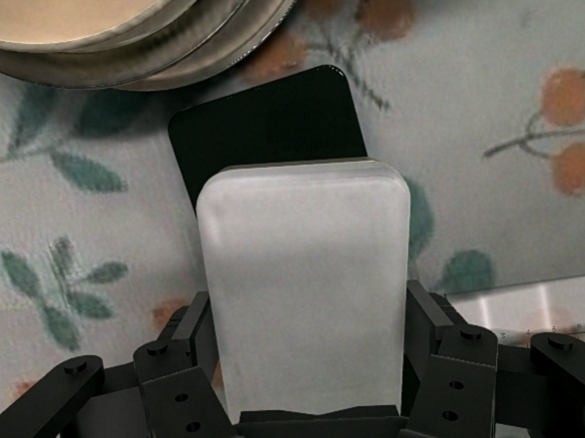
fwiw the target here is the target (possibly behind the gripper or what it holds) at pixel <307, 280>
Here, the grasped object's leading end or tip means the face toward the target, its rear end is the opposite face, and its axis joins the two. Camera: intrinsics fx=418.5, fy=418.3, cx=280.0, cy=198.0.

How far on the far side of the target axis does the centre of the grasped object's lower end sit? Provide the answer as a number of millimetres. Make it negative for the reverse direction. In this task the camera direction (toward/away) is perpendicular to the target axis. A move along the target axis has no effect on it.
-0.7
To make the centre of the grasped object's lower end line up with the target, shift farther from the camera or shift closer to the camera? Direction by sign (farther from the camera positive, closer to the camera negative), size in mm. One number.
0.7
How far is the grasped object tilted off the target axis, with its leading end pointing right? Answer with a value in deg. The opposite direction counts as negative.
-5
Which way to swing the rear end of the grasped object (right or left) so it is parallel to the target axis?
Left
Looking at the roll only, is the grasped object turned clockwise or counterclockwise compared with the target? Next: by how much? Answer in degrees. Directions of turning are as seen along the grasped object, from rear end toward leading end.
Clockwise, 13 degrees
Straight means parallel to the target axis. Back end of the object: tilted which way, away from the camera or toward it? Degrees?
Away from the camera, 11°
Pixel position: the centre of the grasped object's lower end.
(306,294)
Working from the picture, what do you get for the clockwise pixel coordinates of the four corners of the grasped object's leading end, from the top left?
(209,167), (389,155), (383,394), (242,401)
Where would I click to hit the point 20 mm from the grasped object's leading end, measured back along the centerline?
(309,329)
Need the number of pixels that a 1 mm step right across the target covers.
2.4
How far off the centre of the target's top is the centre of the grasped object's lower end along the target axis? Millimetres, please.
15.5 mm
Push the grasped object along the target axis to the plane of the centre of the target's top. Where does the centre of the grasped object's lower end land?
(307,278)
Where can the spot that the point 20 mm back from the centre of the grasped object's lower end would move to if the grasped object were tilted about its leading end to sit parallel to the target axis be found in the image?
(304,318)
